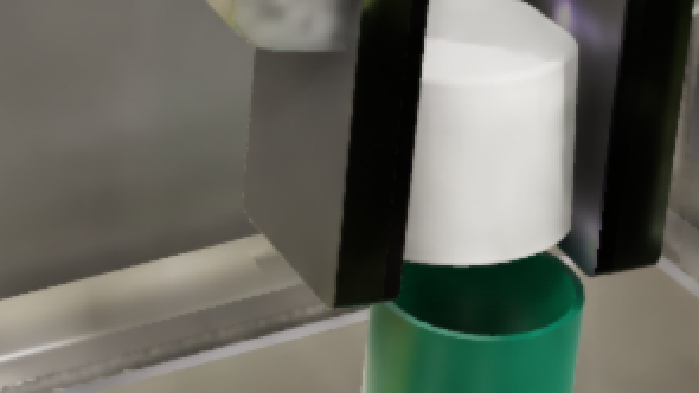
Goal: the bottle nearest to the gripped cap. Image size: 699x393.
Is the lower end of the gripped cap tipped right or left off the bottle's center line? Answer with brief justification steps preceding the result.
Lower end at (451, 217)
10 mm back along its center line: (454, 119)
If it were straight, that would be at (460, 125)
The difference has a component of 7.0 px left
At about 10.7 px/mm, that's 7.0 / 10.7 = 0.7 mm
Its upper end leans asin(0.7 / 10) = 4° that way, so its lower end points right
Answer: right
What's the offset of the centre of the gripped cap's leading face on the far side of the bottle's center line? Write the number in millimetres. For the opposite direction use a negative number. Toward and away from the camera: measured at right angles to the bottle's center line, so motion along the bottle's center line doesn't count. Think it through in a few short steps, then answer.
Lower end at (451, 217), bottle at (478, 285)
Gap along the axis ≈ 7.0 mm
Pushed straight on, it lands at (444, 281)
Its miss has a component of 0.3 px farther from the camera
Scale that way ≈ 5.28 px/mm
Offset = 0.3 / 5.28 = 0.1 mm
Answer: 0.1
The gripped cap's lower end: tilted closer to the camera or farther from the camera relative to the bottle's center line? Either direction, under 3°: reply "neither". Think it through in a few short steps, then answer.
If it were straight, the gripped cap would be seen about 61° from end-on
It's seen about 67° from end-on
Its upper end leans 67 - 61 = 6° farther from the camera, so its lower end points closer to the camera
Answer: closer
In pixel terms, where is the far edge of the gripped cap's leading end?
(457, 171)
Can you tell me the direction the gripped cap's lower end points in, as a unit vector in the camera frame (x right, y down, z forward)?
[-0.02, 0.91, 0.42]
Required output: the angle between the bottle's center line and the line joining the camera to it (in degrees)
60°
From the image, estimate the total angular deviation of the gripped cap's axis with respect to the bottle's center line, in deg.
7°
